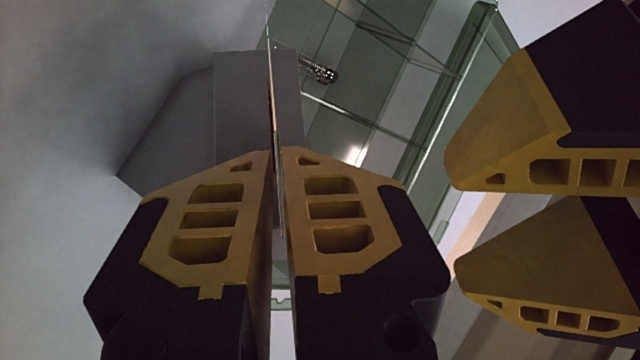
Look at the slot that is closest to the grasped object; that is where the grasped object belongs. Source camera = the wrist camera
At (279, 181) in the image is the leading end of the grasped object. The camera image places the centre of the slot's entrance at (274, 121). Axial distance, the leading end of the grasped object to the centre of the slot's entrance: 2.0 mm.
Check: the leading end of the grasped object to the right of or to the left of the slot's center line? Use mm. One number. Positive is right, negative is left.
0.7
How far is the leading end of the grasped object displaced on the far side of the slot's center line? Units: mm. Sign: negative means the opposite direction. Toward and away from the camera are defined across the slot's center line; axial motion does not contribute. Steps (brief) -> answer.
Leading end at (279, 181), slot at (274, 121)
Gap along the axis ≈ 2.0 mm
Pushed straight in, it lands at (279, 184)
Its miss has a component of 63.3 px to the near side
Scale that way ≈ 2.61 px/mm
Offset = 63.3 / 2.61 = 24.3 mm
So: -24.3
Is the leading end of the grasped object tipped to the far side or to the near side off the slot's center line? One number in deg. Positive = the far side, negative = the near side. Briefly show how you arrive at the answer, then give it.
If it were straight, the grasped object would be seen about 27° from end-on
It's seen about 27° from end-on
Its rear end leans 27 - 27 = 0°
So: 0
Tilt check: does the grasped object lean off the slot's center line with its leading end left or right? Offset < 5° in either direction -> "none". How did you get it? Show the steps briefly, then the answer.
Leading end at (279, 181)
50 mm back along its center line: (273, 87)
If it were straight, that would be at (274, 87)
The difference has a component of 1.5 px left
At about 4.11 px/mm, that's 1.5 / 4.11 = 0.4 mm
Its rear end leans asin(0.4 / 50) = 0° that way
So: none
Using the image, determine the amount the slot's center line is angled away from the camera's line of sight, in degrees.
33°
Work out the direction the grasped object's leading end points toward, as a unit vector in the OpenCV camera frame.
[-0.03, 0.46, 0.89]
